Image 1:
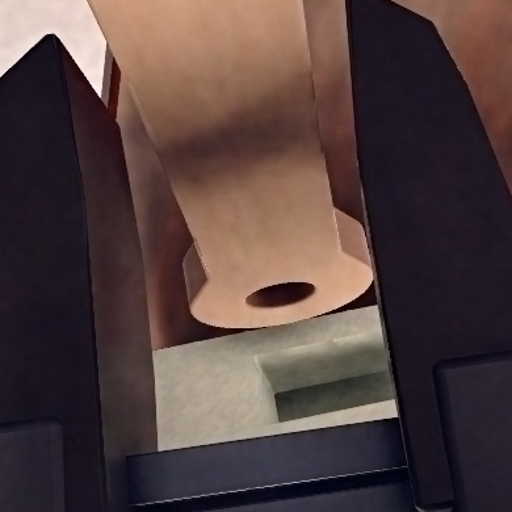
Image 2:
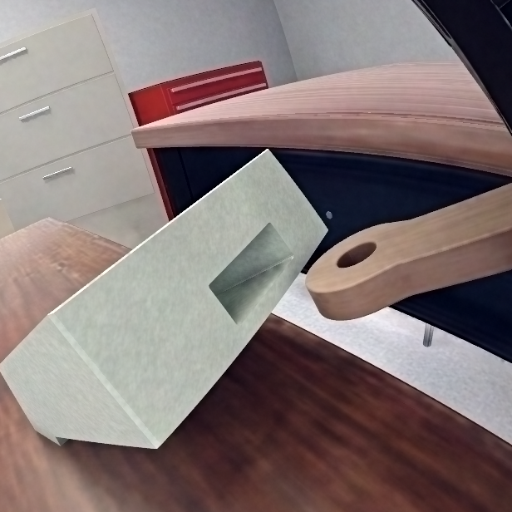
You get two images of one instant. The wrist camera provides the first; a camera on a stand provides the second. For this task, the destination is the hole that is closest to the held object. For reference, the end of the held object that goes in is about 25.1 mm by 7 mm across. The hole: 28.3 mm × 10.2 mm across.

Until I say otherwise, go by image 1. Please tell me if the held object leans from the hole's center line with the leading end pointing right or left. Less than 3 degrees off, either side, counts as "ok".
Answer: ok
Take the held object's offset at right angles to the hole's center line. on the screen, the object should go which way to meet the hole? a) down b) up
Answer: a
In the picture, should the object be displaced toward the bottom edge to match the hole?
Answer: Yes
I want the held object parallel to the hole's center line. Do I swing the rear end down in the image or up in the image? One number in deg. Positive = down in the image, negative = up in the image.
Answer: +6.4
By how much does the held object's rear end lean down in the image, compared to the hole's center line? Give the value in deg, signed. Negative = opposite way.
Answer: -6.4
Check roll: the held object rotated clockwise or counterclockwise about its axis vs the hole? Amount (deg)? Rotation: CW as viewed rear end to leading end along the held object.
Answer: Counterclockwise, 0.4 degrees
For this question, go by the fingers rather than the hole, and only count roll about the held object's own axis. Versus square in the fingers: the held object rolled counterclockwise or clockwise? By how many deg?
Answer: Counterclockwise, 4.1 degrees
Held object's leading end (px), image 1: (286, 300)
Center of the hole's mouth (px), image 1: (353, 371)
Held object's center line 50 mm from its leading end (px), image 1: (246, 159)
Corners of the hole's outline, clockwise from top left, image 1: (252, 355), (441, 317), (457, 386), (264, 426)
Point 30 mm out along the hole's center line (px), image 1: (348, 333)
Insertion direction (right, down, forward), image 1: [0.05, 0.34, 0.94]
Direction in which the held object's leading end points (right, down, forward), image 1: [0.07, 0.45, 0.89]
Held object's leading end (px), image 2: (315, 282)
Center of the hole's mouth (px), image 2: (256, 269)
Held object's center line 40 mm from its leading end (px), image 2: (485, 231)
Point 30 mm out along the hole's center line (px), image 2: (369, 208)
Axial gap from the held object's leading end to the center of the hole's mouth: 5.6 mm
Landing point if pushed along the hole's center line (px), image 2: (297, 290)
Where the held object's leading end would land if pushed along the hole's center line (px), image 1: (289, 308)
